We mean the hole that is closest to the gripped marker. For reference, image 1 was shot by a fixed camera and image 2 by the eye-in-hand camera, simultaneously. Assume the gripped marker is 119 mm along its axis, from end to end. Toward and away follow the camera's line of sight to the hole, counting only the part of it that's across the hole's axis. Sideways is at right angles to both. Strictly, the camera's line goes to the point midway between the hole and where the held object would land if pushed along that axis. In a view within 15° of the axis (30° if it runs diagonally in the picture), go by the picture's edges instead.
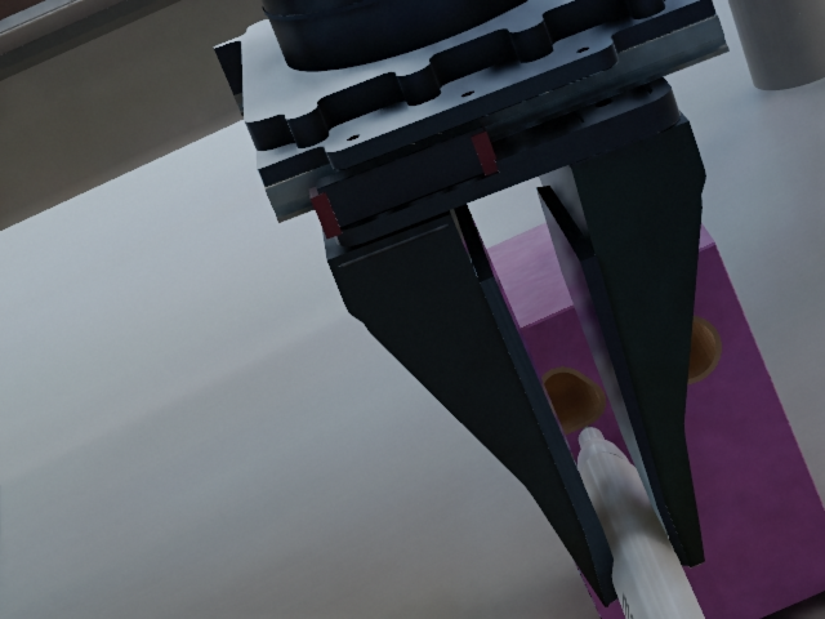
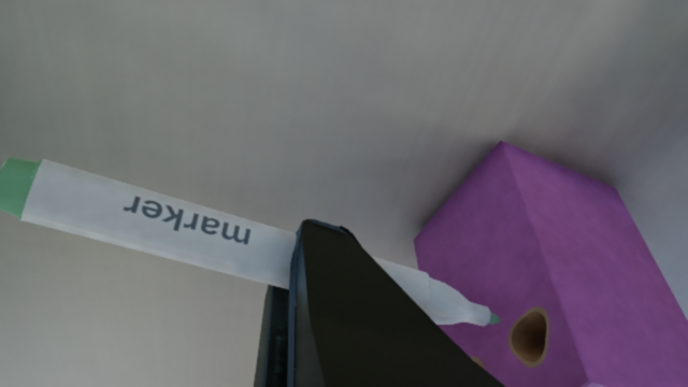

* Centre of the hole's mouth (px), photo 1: [567, 402]
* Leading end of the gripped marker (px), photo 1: [586, 428]
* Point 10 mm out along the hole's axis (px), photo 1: [574, 421]
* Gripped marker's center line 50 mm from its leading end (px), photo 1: [631, 538]
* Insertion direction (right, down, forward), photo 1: [-0.09, -0.35, 0.93]
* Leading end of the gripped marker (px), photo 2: [499, 320]
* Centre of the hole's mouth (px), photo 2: [529, 336]
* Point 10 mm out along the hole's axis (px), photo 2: [498, 328]
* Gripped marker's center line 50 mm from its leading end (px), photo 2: [327, 272]
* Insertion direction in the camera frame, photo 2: [0.89, 0.30, 0.35]
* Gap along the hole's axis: 7.4 mm
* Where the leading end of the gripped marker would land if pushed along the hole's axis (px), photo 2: [522, 327]
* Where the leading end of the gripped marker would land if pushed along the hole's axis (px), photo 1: [580, 414]

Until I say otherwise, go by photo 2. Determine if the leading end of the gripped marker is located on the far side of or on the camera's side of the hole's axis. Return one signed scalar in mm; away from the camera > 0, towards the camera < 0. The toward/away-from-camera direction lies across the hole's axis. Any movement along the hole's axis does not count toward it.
3.7

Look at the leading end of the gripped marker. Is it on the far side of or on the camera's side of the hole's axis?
Far side

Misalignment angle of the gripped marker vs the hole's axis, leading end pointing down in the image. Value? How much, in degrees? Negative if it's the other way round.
0
